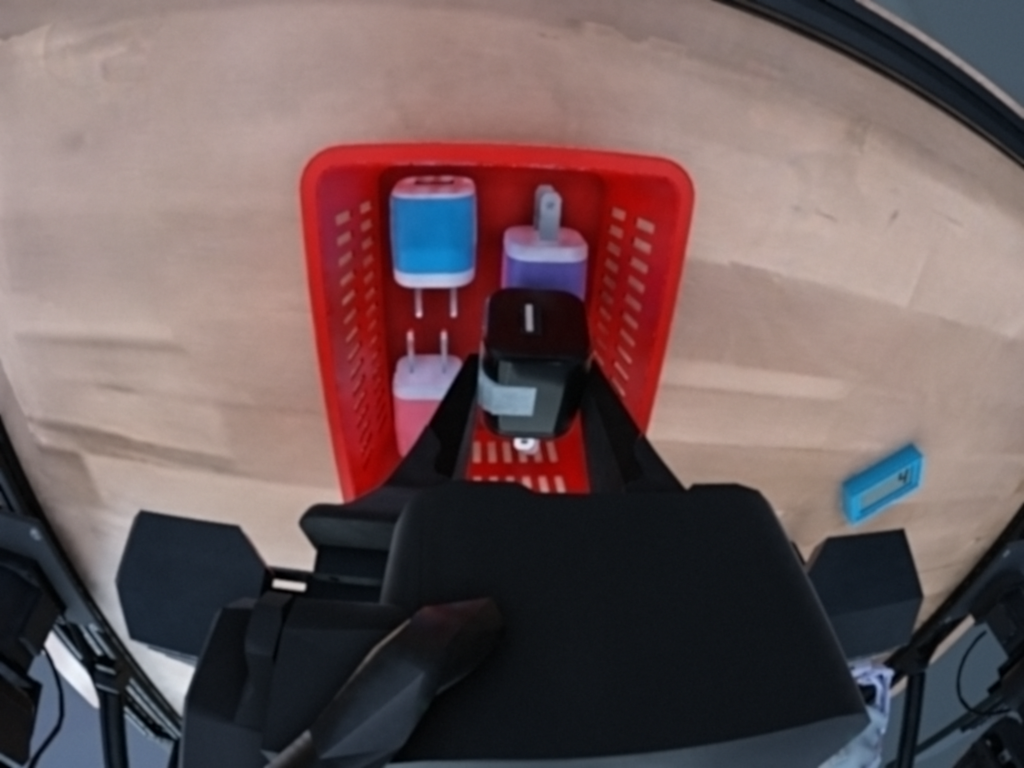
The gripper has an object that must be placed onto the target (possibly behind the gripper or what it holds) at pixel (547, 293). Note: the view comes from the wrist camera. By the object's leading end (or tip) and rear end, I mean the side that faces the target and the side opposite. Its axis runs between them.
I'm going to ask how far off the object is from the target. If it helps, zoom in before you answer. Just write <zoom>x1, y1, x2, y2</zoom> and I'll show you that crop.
<zoom>410, 200, 670, 460</zoom>
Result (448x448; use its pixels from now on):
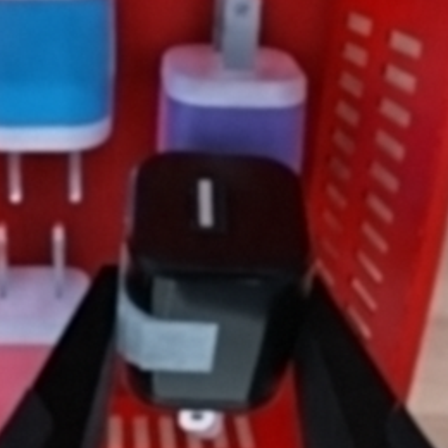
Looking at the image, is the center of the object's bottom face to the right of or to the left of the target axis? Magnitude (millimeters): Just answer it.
8.6 mm left
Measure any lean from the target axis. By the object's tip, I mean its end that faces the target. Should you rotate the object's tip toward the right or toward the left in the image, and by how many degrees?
Toward the left, 8°
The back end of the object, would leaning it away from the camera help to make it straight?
No
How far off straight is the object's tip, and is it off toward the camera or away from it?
14°, toward the camera
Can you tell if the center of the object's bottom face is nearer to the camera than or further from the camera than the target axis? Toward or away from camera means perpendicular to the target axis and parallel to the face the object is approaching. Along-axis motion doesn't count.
Further
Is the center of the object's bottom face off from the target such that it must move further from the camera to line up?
No
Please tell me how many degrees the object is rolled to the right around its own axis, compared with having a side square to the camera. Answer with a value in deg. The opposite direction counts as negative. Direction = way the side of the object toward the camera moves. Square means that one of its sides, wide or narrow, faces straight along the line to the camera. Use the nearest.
+6
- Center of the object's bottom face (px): (208, 223)
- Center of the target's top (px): (237, 161)
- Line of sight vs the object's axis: 42°
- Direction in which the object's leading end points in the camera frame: [0.00, -0.75, 0.66]
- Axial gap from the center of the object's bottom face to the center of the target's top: 6.5 mm
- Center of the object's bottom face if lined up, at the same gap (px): (241, 175)
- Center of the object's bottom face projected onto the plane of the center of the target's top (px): (205, 208)
